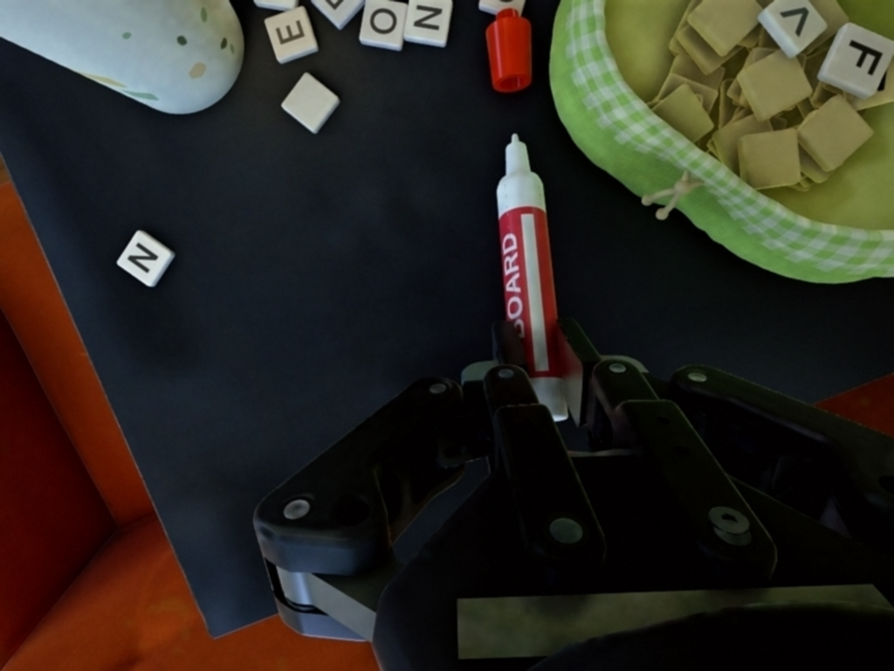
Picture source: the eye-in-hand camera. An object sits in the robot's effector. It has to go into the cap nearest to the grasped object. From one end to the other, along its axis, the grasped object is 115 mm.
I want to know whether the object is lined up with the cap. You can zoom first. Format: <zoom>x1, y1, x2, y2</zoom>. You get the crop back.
<zoom>400, 0, 620, 220</zoom>
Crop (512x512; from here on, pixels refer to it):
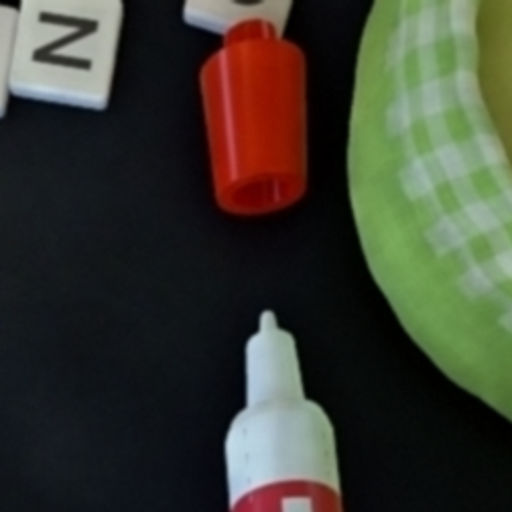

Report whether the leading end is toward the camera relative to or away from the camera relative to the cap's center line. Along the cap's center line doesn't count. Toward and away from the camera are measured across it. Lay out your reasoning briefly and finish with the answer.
Leading end at [267, 313], cap at [261, 194]
Gap along the axis ≈ 24.2 mm
Pushed straight in, it lands at [256, 171]
Its miss has a component of 23.0 px toward the camera
Scale that way ≈ 2.64 px/mm
Offset = 23.0 / 2.64 = 8.7 mm
So: toward

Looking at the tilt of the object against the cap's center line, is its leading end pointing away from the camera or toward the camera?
away

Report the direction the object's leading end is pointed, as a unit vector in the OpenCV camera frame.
[-0.04, -0.96, 0.28]

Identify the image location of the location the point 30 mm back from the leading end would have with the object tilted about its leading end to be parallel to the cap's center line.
[280, 487]

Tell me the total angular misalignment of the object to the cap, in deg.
19 degrees
